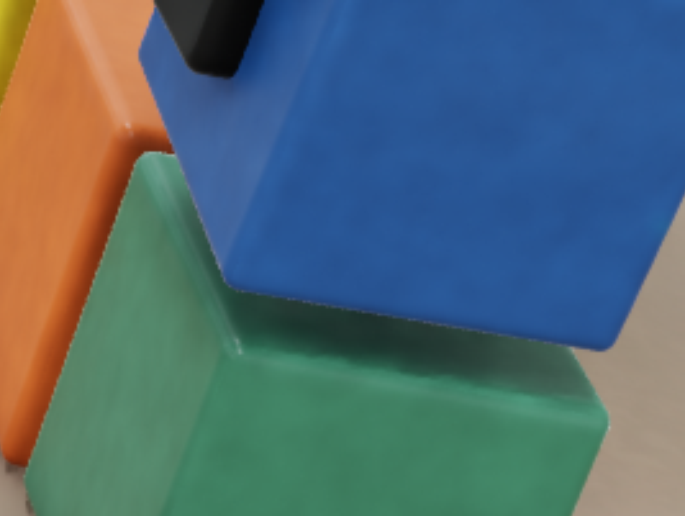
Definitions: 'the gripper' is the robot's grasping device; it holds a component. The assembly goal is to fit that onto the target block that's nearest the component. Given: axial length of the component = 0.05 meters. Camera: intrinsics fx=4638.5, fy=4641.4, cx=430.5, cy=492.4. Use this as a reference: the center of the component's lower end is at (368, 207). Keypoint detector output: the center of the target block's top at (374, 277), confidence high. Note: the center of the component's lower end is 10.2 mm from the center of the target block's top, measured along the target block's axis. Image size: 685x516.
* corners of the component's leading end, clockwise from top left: (130, 57), (499, 128), (613, 361), (222, 295)
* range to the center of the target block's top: 55.7 cm
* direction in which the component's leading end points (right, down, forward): [-0.36, 0.78, 0.51]
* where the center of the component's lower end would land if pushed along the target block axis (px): (339, 281)

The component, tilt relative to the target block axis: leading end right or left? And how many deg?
2° left

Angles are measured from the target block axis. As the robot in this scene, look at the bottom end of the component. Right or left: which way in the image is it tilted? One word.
left

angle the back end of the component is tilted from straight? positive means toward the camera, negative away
+5°

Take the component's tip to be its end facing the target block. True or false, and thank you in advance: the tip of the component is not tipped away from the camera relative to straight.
False

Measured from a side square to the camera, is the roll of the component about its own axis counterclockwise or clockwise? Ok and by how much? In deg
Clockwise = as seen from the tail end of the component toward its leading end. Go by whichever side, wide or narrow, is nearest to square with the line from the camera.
26° counterclockwise

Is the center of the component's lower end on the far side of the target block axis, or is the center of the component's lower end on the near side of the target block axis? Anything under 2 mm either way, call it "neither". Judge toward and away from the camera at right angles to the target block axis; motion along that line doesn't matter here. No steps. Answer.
near side

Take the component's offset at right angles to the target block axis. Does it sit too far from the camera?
No.
